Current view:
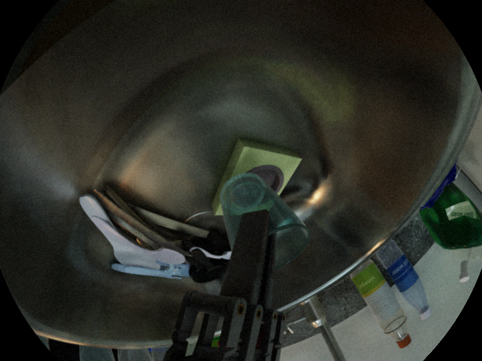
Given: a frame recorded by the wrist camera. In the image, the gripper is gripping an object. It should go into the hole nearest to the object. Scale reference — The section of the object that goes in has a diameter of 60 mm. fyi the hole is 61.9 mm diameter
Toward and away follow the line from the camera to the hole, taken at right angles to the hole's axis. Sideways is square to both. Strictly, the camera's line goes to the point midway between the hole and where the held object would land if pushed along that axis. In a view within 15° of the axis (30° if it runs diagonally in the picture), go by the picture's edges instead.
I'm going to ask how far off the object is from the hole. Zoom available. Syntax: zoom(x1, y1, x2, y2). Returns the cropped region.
zoom(140, 140, 310, 310)
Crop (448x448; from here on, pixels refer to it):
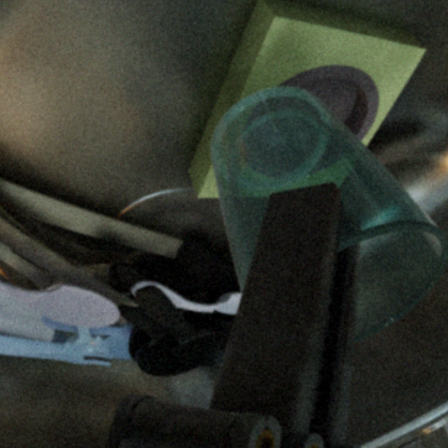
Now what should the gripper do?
Tilt the object's rear end 8° away from the camera, pivoting on its leading end. Move the object 20.3 mm right and 15.3 mm away from the camera. Then guide it straight in.
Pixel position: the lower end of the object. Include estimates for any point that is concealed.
[271, 138]
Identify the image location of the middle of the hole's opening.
[313, 127]
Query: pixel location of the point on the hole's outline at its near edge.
[293, 87]
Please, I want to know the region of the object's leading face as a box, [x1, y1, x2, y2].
[210, 84, 328, 185]
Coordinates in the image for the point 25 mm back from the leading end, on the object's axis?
[289, 173]
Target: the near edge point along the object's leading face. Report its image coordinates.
[244, 95]
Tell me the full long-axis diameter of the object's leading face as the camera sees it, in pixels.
124 px
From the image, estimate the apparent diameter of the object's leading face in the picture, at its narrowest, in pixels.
92 px
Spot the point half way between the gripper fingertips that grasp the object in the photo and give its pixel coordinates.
[315, 216]
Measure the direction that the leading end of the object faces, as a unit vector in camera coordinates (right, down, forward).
[-0.30, -0.54, 0.79]
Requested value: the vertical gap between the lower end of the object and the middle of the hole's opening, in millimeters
5.9 mm
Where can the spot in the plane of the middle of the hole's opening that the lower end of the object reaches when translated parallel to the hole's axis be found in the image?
[266, 130]
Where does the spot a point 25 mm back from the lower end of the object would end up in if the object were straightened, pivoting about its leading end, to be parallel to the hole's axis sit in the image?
[291, 178]
